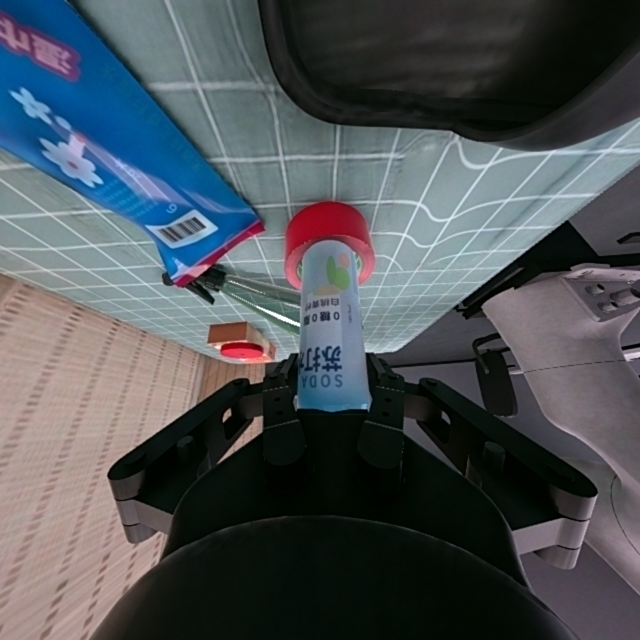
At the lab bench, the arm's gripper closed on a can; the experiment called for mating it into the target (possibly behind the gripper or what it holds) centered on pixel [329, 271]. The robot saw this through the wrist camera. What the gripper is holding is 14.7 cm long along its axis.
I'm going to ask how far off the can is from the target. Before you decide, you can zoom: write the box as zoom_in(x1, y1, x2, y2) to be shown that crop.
zoom_in(120, 120, 430, 430)
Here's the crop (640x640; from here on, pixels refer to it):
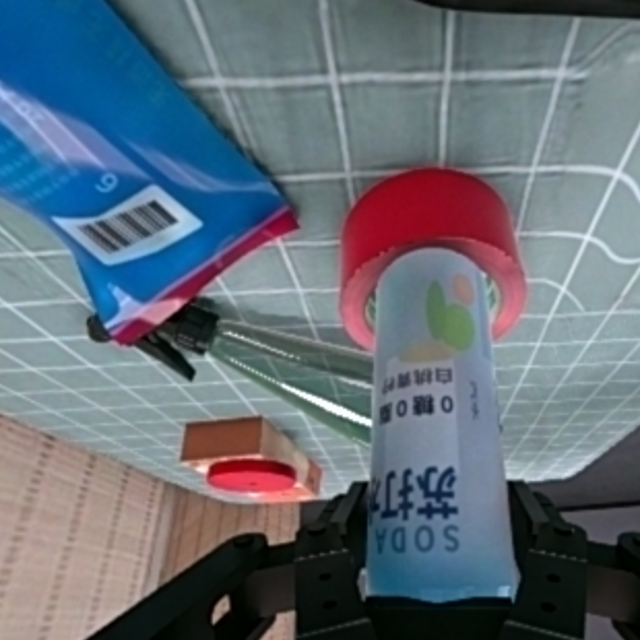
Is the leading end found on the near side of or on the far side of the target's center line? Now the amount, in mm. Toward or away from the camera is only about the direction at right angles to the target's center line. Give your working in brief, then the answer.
Leading end at (430, 281), target at (433, 313)
Gap along the axis ≈ 3.6 mm
Pushed straight in, it lands at (430, 275)
Its miss has a component of 37.5 px to the near side
Scale that way ≈ 1.31 px/mm
Offset = 37.5 / 1.31 = 28.6 mm
Answer: Near side, 28.6 mm
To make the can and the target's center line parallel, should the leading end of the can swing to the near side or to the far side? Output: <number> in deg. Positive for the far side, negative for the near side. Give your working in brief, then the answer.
Leading end at (430, 281)
50 mm back along its center line: (433, 373)
If it were straight, that would be at (440, 372)
The difference has a component of 1.1 px to the far side
At about 1.16 px/mm, that's 1.1 / 1.16 = 0.9 mm
Its back end leans asin(0.9 / 50) = 1° that way, so its leading end points to the near side
Answer: 1
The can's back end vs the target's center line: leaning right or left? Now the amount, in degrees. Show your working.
Leading end at (430, 281)
50 mm back along its center line: (433, 373)
If it were straight, that would be at (440, 372)
The difference has a component of 7.5 px left
At about 2.34 px/mm, that's 7.5 / 2.34 = 3.2 mm
Its back end leans asin(3.2 / 50) = 4° that way, so its leading end points right
Answer: Left, 4 degrees
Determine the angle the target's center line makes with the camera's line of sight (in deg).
52 degrees
